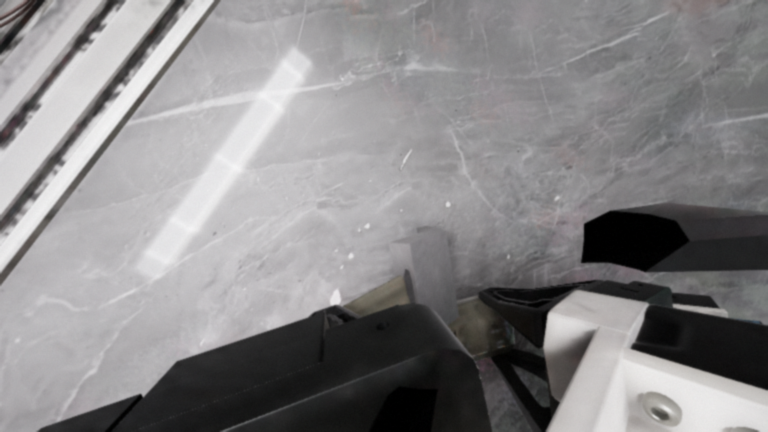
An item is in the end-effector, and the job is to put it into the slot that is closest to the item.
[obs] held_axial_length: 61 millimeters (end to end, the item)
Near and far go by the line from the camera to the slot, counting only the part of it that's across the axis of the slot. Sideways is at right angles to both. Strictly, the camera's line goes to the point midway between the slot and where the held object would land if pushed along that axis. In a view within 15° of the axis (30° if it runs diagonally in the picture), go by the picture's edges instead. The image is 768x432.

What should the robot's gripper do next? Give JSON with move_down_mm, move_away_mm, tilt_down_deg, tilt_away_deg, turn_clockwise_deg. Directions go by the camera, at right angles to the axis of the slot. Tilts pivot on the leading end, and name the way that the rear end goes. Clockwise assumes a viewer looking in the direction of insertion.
{"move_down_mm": 0.1, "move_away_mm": -0.3, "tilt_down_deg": -3, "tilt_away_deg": -10, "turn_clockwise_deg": 0}

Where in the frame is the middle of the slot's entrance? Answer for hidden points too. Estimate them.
(410, 290)

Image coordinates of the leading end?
(408, 291)

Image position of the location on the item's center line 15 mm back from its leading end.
(388, 303)

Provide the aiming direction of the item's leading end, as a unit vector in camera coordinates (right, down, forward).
[0.80, -0.30, 0.51]

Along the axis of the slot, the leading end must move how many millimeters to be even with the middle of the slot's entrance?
1.4 mm

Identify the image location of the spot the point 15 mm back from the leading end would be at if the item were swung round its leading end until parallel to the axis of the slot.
(390, 301)

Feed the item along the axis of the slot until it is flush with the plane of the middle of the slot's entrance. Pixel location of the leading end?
(409, 290)

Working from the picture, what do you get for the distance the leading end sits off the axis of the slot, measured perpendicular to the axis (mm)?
0.3 mm
